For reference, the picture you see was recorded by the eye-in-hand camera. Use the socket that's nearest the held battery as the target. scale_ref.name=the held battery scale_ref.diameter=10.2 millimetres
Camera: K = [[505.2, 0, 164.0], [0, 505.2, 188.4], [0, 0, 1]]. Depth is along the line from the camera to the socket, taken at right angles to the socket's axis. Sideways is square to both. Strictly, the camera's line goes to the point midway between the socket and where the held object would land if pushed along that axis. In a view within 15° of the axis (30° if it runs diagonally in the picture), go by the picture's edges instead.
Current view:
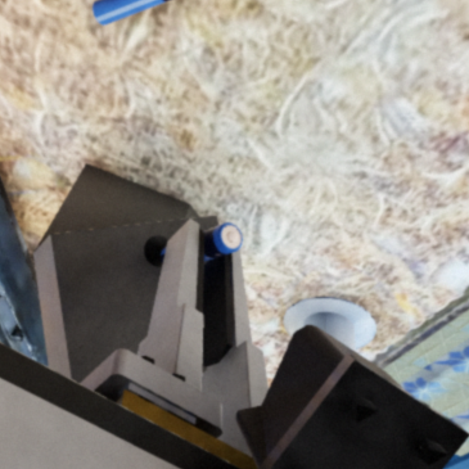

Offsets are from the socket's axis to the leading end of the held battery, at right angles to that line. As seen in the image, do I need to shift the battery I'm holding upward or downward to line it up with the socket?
upward
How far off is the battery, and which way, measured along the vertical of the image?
4.8 mm toward the bottom
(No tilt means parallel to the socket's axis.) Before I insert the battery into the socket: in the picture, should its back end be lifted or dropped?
Lifted
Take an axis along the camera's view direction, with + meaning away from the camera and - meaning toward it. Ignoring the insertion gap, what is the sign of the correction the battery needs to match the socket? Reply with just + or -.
-
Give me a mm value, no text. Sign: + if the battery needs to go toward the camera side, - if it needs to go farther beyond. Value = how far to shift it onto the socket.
1.2
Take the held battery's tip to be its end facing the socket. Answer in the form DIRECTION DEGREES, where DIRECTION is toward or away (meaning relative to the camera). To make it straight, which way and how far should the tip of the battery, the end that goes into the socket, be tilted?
away 4
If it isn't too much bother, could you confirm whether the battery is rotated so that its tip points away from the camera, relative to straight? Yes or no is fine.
No
